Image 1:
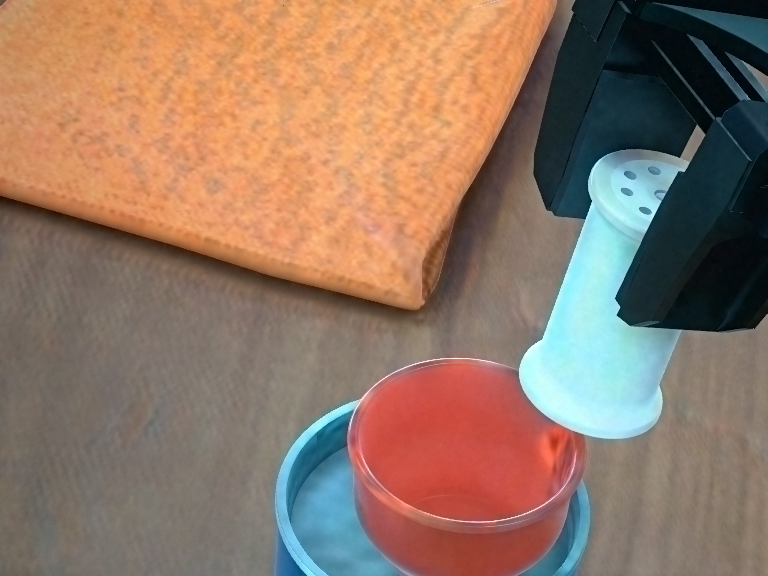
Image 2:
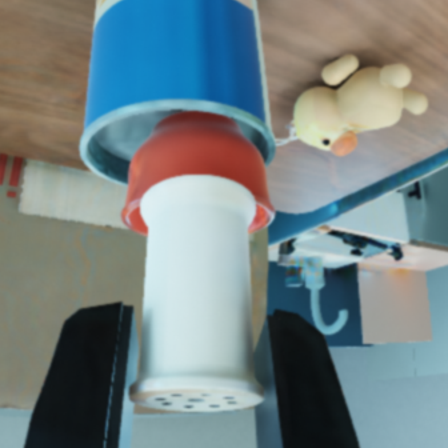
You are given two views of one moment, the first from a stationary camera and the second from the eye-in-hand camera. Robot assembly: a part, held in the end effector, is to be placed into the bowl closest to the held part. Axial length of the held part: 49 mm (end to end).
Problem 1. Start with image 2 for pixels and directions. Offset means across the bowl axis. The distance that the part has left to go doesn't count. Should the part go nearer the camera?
No
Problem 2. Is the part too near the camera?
Yes
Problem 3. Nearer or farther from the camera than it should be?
nearer
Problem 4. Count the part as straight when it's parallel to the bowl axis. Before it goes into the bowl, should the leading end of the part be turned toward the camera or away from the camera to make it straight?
toward
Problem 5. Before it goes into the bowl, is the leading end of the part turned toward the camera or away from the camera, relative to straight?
away
